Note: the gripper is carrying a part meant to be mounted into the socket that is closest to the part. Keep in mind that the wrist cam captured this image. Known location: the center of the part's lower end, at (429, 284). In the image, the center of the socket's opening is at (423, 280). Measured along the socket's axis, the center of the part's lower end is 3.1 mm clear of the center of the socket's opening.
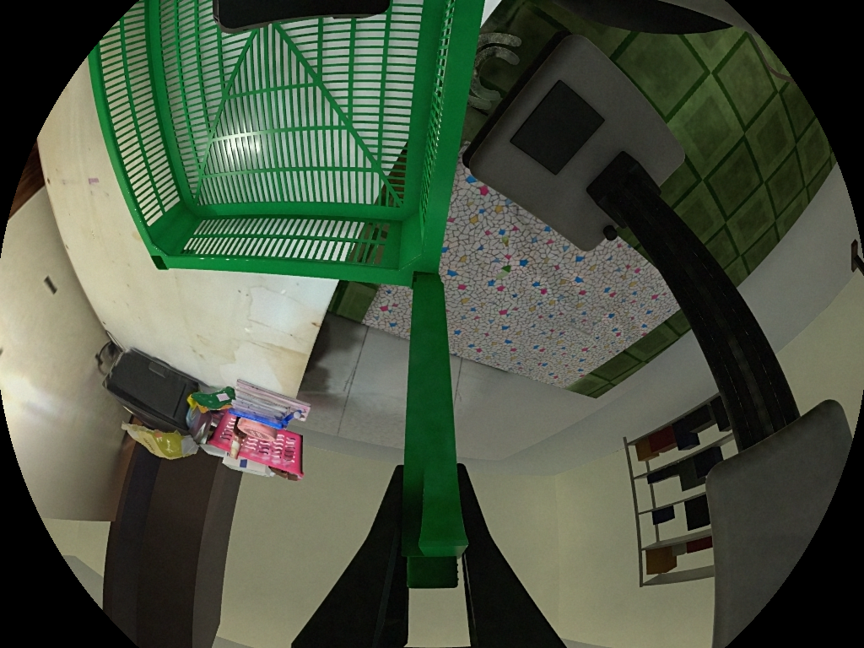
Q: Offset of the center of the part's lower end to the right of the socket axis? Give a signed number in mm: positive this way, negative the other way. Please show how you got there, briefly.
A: Leading end at (429, 284), socket at (423, 280)
Gap along the axis ≈ 3.1 mm
Pushed straight in, it lands at (429, 281)
Its miss has a component of 5.7 px to the right
Scale that way ≈ 1.47 px/mm
Offset = 5.7 / 1.47 = 3.9 mm
Answer: 3.9
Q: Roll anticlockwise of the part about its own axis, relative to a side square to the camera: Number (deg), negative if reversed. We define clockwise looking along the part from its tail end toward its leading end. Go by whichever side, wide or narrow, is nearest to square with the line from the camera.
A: 1
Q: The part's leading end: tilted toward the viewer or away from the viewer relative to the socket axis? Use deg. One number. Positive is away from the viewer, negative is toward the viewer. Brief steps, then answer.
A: If it were straight, the part would be seen about 43° from end-on
It's seen about 33° from end-on
Its tail end leans 43 - 33 = 10° toward the viewer, so its leading end points away from the viewer
Answer: 10
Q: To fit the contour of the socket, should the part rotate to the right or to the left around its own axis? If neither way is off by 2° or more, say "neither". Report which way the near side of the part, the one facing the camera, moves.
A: Right
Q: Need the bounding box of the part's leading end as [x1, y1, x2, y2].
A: [416, 274, 440, 294]
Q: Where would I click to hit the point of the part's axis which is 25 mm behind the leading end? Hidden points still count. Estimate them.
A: (429, 307)
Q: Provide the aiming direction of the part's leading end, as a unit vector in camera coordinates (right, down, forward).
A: [-0.01, -0.65, 0.76]
